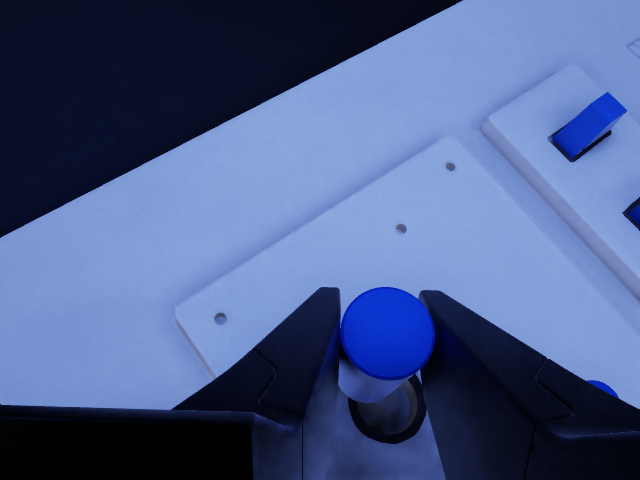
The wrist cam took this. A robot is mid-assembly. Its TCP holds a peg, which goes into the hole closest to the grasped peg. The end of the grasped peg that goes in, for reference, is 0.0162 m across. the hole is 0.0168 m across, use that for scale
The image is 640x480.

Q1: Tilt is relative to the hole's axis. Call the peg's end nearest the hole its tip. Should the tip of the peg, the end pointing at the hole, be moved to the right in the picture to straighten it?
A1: No
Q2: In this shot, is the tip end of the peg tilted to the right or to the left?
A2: It's tilted to the right.
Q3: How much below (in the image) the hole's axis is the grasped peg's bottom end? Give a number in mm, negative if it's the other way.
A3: -6.2
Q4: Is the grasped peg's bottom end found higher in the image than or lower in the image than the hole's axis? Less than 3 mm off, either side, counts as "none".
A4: higher
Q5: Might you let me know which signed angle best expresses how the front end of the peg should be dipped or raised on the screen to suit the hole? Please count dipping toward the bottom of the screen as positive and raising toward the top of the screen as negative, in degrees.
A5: +3°
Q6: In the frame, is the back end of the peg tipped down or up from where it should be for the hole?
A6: down
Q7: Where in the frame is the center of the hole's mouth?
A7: (387, 401)
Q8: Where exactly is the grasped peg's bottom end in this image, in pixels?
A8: (366, 370)
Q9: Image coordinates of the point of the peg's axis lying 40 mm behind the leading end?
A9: (381, 341)
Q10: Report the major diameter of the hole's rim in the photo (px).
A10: 67 px
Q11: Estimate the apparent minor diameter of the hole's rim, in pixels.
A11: 60 px
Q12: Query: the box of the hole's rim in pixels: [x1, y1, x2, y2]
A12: [356, 369, 418, 434]
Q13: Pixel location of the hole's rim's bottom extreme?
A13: (389, 434)
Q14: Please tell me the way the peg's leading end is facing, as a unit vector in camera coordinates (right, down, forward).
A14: [0.01, 0.36, 0.93]
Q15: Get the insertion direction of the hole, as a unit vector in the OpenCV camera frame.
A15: [-0.15, 0.40, 0.91]
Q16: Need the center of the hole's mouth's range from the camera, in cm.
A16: 15.4 cm
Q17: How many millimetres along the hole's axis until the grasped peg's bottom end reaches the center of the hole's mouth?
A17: 10.2 mm
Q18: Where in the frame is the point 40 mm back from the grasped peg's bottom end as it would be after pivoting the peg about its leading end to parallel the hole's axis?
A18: (413, 332)
